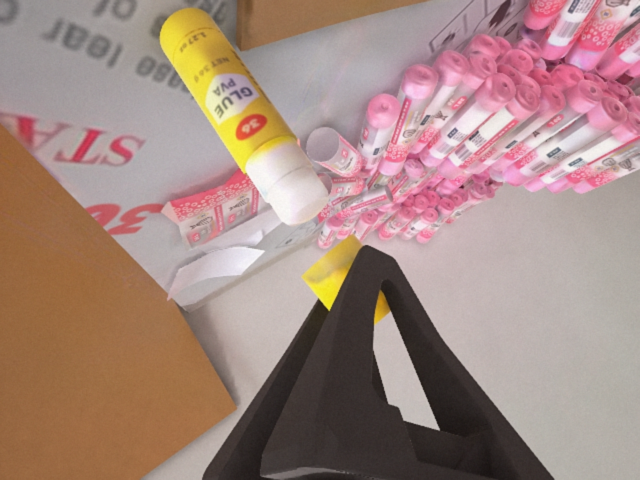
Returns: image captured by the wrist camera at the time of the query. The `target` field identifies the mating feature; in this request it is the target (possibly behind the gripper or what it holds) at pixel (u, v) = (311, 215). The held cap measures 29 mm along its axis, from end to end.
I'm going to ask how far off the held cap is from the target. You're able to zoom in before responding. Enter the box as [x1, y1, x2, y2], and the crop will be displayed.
[260, 180, 460, 380]
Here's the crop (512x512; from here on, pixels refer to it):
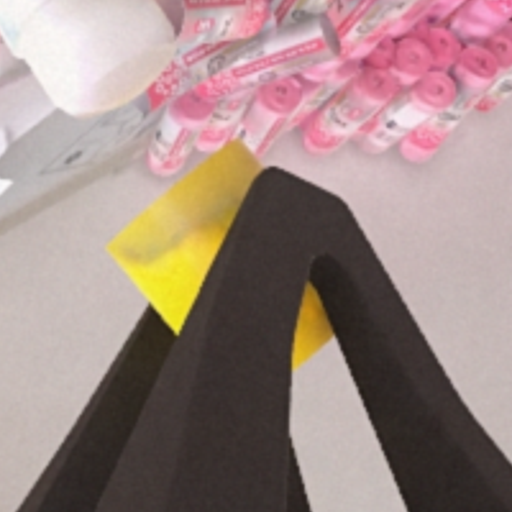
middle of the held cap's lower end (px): (172, 192)
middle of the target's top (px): (131, 90)
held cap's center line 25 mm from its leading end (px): (282, 323)
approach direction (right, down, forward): [-0.55, -0.81, 0.19]
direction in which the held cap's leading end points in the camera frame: [-0.64, -0.76, 0.10]
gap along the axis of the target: 15.1 mm
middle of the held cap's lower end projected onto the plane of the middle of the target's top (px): (117, 111)
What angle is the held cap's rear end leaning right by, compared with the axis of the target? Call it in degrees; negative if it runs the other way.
5
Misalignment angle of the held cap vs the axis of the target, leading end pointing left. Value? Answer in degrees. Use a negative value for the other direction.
5
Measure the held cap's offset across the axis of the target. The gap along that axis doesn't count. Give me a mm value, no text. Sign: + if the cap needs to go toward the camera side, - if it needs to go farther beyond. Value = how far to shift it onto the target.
5.6
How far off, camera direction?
5.6 mm too far from the camera.
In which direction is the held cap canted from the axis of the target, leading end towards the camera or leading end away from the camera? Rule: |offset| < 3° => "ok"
towards
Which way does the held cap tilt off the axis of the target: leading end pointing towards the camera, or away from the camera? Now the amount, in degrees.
towards, 6°
